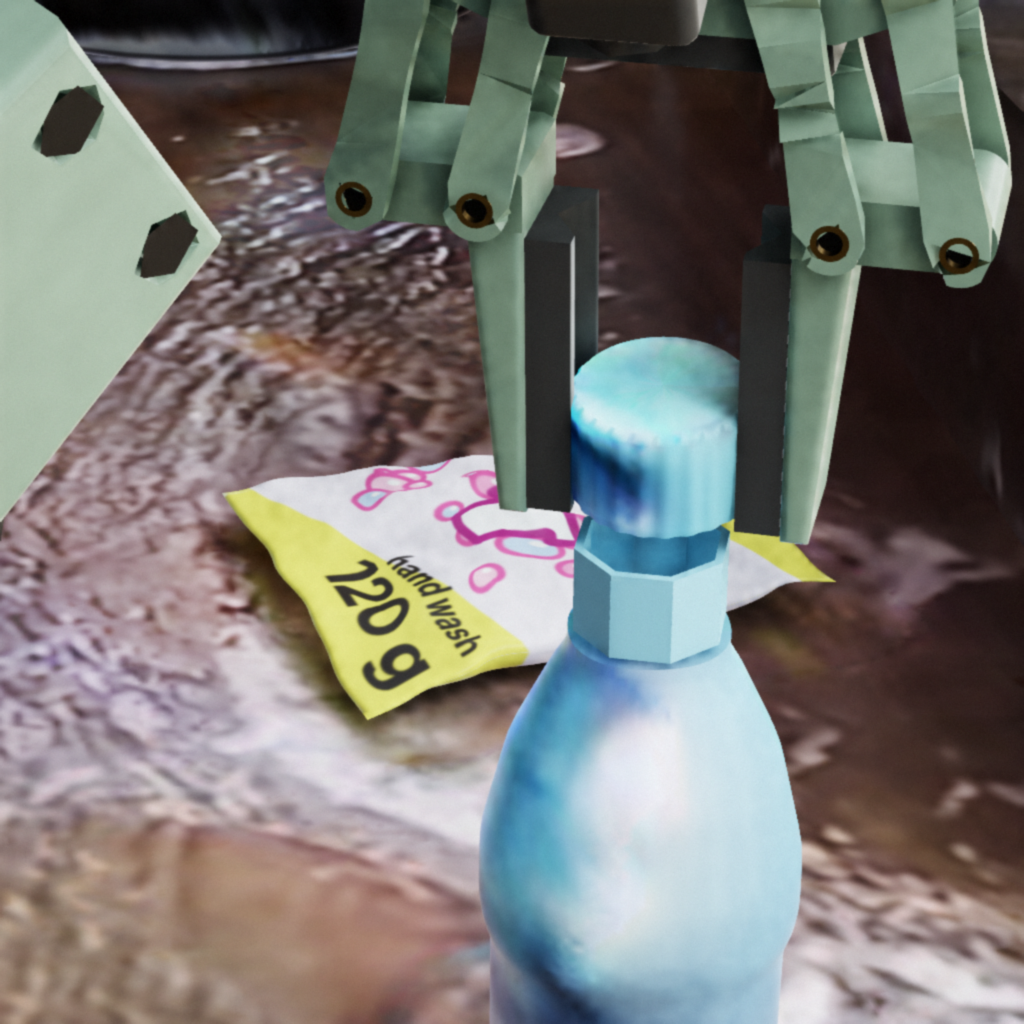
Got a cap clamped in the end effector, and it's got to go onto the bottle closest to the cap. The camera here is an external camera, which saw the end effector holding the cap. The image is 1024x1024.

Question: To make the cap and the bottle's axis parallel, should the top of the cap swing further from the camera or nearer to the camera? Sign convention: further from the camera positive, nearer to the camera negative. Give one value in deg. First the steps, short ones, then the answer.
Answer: Bottom at [662, 482]
10 mm back along its center line: [662, 433]
If it were straight, that would be at [664, 429]
The difference has a component of 3.4 px nearer to the camera
At about 2.91 px/mm, that's 3.4 / 2.91 = 1.2 mm
Its top leans asin(1.2 / 10) = 7° that way, so its bottom points further from the camera
So: 7

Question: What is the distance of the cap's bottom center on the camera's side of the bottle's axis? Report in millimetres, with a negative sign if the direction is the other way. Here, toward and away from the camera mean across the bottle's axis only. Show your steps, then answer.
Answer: Bottom at [662, 482], bottle at [652, 539]
Gap along the axis ≈ 6.4 mm
Pushed straight on, it lands at [661, 515]
Its miss has a component of 24.9 px further from the camera
Scale that way ≈ 3.05 px/mm
Offset = 24.9 / 3.05 = 8.2 mm
So: -8.2

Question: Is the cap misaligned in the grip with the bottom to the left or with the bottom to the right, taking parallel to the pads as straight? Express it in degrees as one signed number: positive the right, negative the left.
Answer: 0

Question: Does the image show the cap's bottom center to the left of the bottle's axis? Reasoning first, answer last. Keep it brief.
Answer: Bottom at [662, 482], bottle at [652, 539]
Gap along the axis ≈ 6.4 mm
Pushed straight on, it lands at [661, 515]
Its miss has a component of 8.6 px to the right
Scale that way ≈ 5.98 px/mm
Offset = 8.6 / 5.98 = 1.4 mm
So: no
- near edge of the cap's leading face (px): [661, 540]
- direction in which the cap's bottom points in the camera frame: [0.04, 0.80, 0.60]
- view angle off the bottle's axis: 59°
